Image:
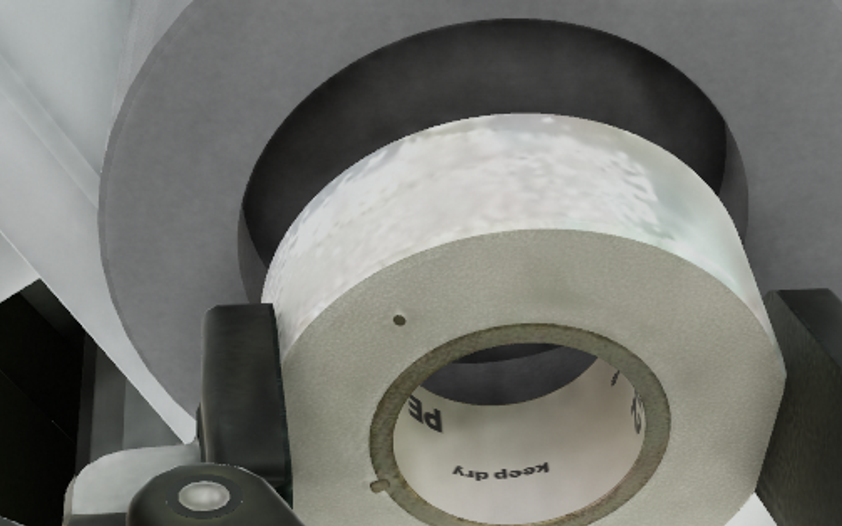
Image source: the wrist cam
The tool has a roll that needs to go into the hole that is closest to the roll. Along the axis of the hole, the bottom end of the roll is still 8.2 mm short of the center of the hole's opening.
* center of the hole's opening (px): (488, 245)
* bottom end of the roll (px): (499, 319)
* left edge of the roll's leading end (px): (265, 356)
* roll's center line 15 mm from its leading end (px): (513, 407)
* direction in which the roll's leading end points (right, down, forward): [0.03, -0.67, 0.75]
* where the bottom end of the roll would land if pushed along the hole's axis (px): (493, 275)
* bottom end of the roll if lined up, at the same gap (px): (495, 290)
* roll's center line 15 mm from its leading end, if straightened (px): (513, 409)
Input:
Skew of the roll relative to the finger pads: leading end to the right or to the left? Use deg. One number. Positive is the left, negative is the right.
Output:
-4
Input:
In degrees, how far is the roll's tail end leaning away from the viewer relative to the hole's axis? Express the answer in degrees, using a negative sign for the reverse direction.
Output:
-1
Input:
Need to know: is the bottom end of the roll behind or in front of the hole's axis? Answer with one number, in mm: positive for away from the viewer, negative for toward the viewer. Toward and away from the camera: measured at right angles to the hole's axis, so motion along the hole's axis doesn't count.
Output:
4.4
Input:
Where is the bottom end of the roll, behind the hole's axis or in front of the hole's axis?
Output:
behind
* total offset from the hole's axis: 4.4 mm
